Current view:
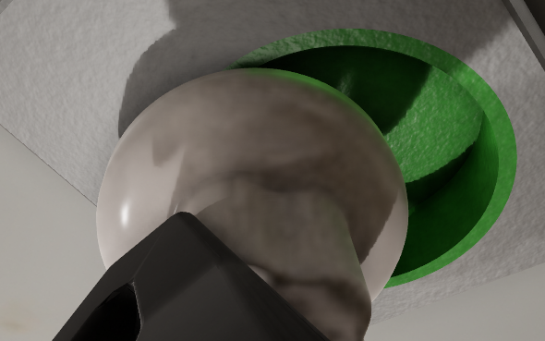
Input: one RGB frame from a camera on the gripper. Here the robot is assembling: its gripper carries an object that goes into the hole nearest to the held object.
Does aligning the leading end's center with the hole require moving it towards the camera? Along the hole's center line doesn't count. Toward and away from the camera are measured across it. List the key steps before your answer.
Leading end at [247, 212], hole at [334, 183]
Gap along the axis ≈ 7.3 mm
Pushed straight in, it lands at [252, 185]
Its miss has a component of 7.4 px away from the camera
Scale that way ≈ 4.43 px/mm
Offset = 7.4 / 4.43 = 1.7 mm
Answer: Yes
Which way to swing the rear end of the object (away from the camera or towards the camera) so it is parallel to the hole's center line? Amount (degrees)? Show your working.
Leading end at [247, 212]
10 mm back along its center line: [251, 243]
If it were straight, that would be at [241, 254]
The difference has a component of 9.7 px towards the camera
At about 4.44 px/mm, that's 9.7 / 4.44 = 2.2 mm
Its rear end leans asin(2.2 / 10) = 13° that way, so its leading end points away from the camera
Answer: 13 degrees away
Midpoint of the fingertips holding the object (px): [230, 313]
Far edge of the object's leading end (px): [246, 326]
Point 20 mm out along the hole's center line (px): [332, 267]
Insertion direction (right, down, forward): [0.18, -0.70, 0.69]
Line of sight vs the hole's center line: 39 degrees
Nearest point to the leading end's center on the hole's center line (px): [333, 211]
